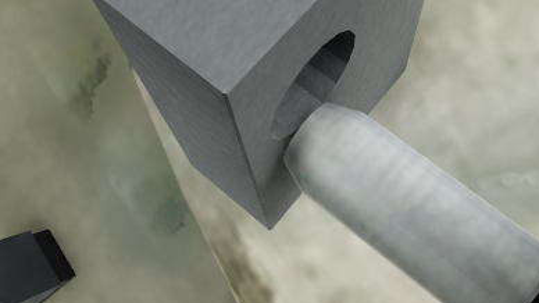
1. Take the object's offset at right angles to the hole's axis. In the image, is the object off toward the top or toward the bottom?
Bottom
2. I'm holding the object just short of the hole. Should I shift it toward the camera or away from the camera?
I should shift it toward the camera.
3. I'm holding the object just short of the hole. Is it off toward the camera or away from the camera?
It's off away from the camera.
